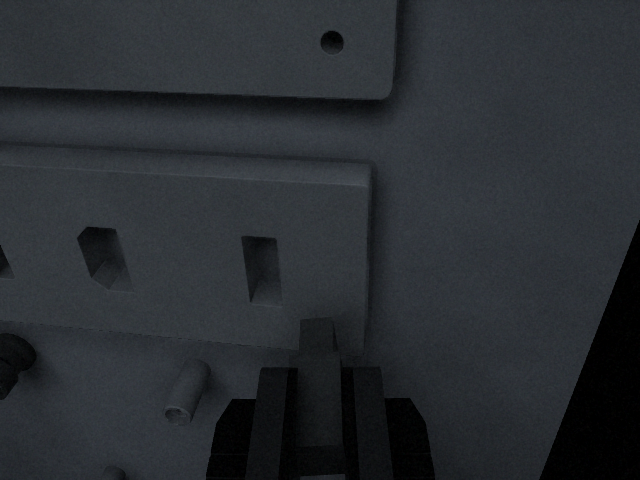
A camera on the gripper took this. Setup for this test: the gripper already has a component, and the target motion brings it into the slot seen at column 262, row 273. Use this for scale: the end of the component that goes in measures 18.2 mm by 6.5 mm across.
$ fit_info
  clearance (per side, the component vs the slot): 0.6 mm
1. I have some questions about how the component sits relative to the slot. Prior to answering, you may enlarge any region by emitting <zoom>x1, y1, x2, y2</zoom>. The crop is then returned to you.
<zoom>130, 170, 440, 480</zoom>
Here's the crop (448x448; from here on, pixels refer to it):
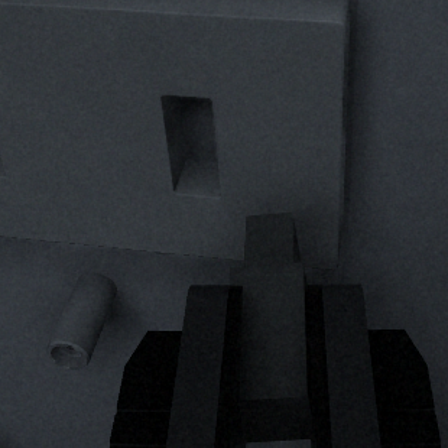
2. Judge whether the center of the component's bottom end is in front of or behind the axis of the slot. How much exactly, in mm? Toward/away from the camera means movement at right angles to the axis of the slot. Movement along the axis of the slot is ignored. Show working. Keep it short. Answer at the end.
Leading end at [278, 257], slot at [191, 149]
Gap along the axis ≈ 11.2 mm
Pushed straight in, it lands at [288, 204]
Its miss has a component of 26.8 px away from the viewer
Scale that way ≈ 4.72 px/mm
Offset = 26.8 / 4.72 = 5.7 mm
=> 5.7 mm behind
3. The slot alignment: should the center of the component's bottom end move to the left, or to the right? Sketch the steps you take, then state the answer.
Leading end at [278, 257], slot at [191, 149]
Gap along the axis ≈ 11.2 mm
Pushed straight in, it lands at [288, 204]
Its miss has a component of 108.4 px to the right
Scale that way ≈ 6.47 px/mm
Offset = 108.4 / 6.47 = 16.8 mm
=> left
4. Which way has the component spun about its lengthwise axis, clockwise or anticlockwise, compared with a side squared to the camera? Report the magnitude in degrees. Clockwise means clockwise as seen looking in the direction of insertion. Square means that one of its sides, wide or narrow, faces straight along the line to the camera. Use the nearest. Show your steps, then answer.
Across its leading end, its midline runs from [256, 259] to [300, 255]
Square to the camera, that would run from [255, 256] to [300, 257]
So it's rolled about 8° anticlockwise
=> 8° anticlockwise
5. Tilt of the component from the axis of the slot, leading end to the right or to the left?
left
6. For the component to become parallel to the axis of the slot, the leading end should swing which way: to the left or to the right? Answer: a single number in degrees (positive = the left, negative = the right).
-8
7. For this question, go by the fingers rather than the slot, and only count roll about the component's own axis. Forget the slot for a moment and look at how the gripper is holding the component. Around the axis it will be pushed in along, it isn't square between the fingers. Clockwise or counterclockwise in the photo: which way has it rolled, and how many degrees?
counterclockwise, 6 degrees
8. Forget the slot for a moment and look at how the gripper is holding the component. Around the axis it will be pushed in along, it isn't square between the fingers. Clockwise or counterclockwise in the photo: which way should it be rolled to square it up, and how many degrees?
clockwise, 6 degrees
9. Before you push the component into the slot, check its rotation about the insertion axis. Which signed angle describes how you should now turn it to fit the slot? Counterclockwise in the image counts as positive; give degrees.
-6°
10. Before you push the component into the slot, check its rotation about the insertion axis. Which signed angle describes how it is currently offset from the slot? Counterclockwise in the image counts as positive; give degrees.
+6°
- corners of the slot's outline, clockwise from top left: [160, 95], [211, 99], [220, 198], [173, 194]
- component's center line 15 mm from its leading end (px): [276, 345]
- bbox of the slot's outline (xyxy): [160, 95, 220, 198]
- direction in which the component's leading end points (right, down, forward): [0.01, -0.62, 0.79]
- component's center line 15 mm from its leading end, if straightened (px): [260, 342]
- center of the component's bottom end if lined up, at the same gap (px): [173, 199]
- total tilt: 8°
